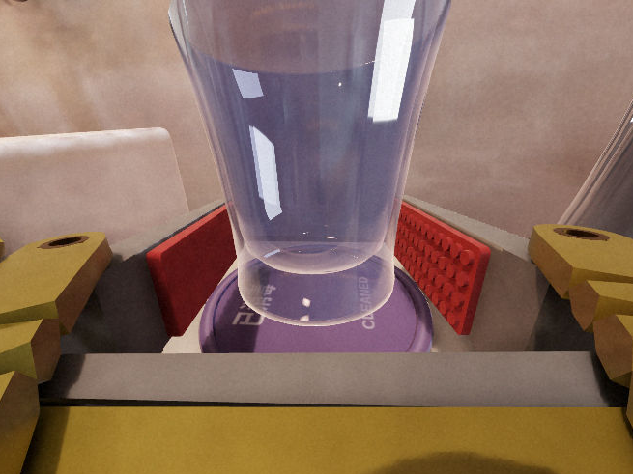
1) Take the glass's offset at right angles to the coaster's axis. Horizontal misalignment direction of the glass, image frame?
right
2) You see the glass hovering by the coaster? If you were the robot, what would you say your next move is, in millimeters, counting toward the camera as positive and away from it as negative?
+6.0 mm
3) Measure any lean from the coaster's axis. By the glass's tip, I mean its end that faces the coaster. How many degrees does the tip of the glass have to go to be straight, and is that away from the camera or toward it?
6°, away from the camera
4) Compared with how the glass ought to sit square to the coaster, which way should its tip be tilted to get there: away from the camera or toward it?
Away from the camera
